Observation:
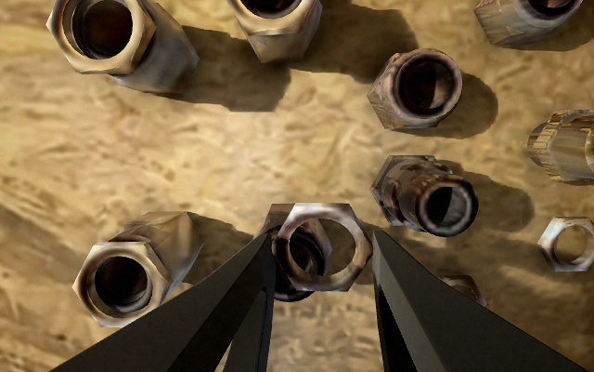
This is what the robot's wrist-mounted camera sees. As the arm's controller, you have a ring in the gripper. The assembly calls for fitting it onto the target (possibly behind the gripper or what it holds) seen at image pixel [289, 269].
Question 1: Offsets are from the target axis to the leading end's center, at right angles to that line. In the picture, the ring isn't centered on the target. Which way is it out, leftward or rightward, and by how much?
Rightward, 10.3 mm
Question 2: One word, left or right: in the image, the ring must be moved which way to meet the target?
left
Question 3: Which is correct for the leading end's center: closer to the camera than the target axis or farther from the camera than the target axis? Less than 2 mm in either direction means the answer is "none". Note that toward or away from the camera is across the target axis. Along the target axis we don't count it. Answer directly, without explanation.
Closer
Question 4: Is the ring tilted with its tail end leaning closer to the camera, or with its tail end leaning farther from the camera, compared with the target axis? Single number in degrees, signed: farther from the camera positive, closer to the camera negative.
7.5
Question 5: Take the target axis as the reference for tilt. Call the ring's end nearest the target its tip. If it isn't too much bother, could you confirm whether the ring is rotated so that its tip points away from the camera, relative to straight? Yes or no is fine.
No
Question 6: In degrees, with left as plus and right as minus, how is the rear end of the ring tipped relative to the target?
+5.8°
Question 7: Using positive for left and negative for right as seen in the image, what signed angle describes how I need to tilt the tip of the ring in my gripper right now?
5.8°
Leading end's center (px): (322, 245)
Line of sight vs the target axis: 19.1°
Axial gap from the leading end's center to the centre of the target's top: 6.4 mm
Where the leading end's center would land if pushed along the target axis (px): (320, 239)
